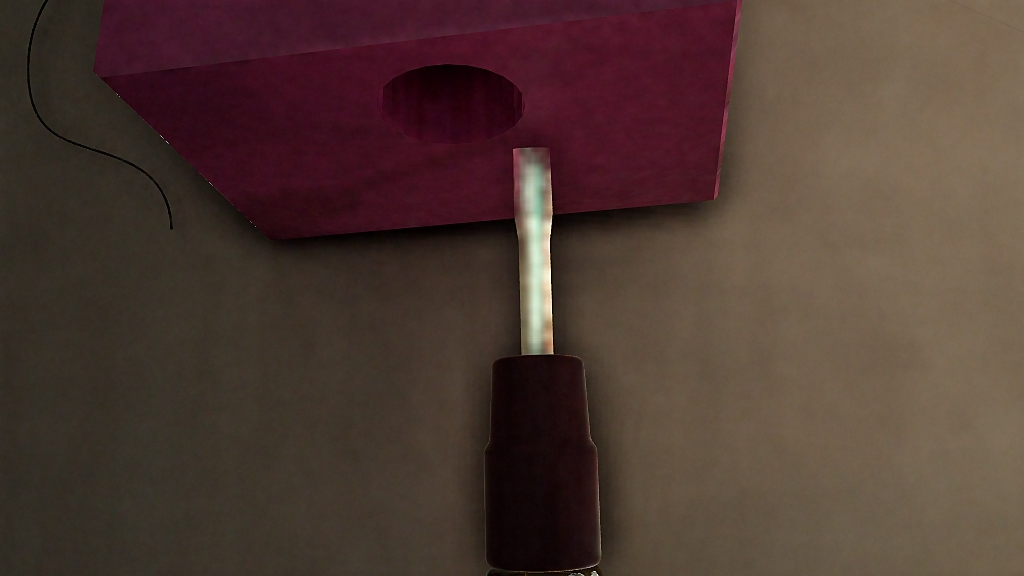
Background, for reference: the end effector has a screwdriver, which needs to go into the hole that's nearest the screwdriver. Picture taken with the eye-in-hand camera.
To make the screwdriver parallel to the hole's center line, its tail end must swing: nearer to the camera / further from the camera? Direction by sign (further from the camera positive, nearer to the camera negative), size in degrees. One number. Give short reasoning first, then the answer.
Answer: If it were straight, the screwdriver would be seen about 61° from end-on
It's seen about 71° from end-on
Its tail end leans 71 - 61 = 10° further from the camera, so its leading end points nearer to the camera
So: -10
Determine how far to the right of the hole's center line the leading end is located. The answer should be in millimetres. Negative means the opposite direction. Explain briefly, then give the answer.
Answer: Leading end at [531, 148], hole at [451, 107]
Gap along the axis ≈ 2.2 mm
Pushed straight in, it lands at [530, 129]
Its miss has a component of 78.8 px to the right
Scale that way ≈ 9.71 px/mm
Offset = 78.8 / 9.71 = 8.1 mm
So: 8.1
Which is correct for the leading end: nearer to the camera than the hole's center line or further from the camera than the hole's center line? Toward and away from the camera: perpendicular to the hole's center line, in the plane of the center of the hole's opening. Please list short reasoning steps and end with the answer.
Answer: Leading end at [531, 148], hole at [451, 107]
Gap along the axis ≈ 2.2 mm
Pushed straight in, it lands at [530, 129]
Its miss has a component of 24.1 px further from the camera
Scale that way ≈ 5.08 px/mm
Offset = 24.1 / 5.08 = 4.7 mm
So: further
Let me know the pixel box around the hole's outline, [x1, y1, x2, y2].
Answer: [377, 64, 525, 144]
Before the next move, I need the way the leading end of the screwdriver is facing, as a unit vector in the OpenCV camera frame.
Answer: [-0.02, -0.98, 0.18]
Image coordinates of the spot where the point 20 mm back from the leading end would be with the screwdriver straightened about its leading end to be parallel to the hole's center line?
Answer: [538, 331]
